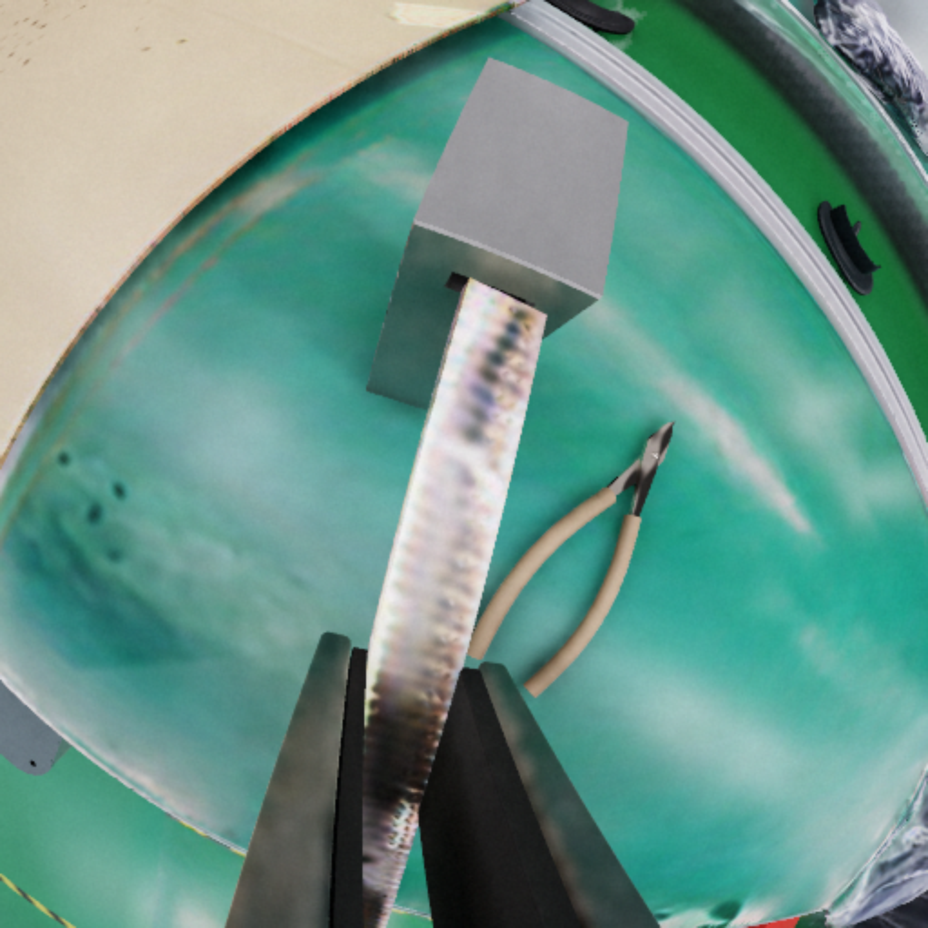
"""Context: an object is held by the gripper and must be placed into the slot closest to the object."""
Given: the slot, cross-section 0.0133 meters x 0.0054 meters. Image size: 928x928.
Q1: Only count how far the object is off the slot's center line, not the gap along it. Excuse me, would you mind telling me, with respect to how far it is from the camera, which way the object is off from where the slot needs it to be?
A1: Too near the camera
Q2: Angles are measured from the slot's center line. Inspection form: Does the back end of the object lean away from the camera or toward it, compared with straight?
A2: The back end leans 4° away from the camera.
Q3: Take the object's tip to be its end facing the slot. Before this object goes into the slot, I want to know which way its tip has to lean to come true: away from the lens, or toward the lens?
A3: Away from the lens
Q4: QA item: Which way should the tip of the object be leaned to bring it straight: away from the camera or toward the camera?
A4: The tip should be leaned 4° away from the camera.
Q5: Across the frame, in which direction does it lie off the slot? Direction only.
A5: right
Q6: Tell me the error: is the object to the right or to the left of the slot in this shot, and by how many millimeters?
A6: To the right, 2.3 millimeters
